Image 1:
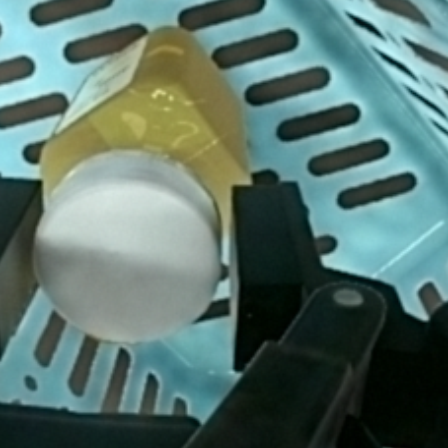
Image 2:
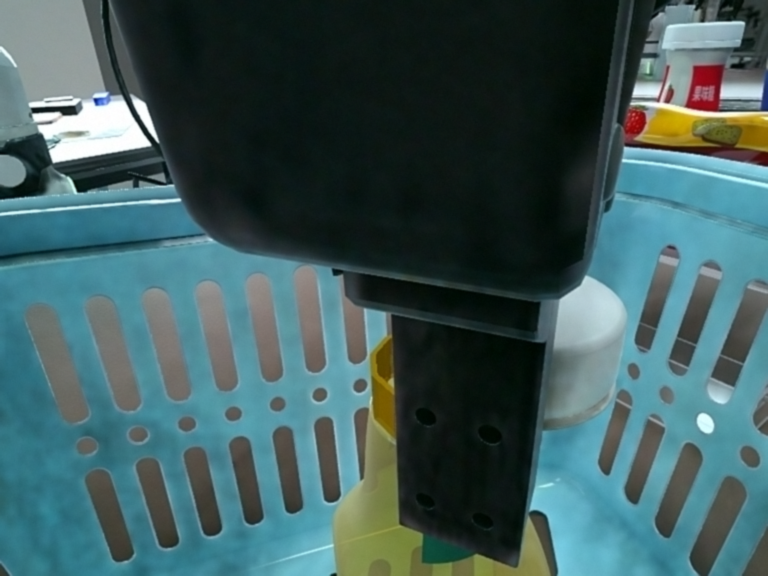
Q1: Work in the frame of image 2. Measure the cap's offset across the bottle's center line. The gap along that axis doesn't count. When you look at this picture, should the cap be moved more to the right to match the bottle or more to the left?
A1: left
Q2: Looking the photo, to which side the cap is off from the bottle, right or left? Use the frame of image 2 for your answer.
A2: Right
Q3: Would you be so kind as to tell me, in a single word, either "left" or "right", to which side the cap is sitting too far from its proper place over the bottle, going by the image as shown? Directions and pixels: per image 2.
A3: right
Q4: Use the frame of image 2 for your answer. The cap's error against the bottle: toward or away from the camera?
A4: Toward
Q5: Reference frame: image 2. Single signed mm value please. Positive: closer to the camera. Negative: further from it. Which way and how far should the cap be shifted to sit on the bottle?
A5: -7.9
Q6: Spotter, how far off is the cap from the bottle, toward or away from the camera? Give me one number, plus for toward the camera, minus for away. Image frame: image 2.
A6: +7.9 mm
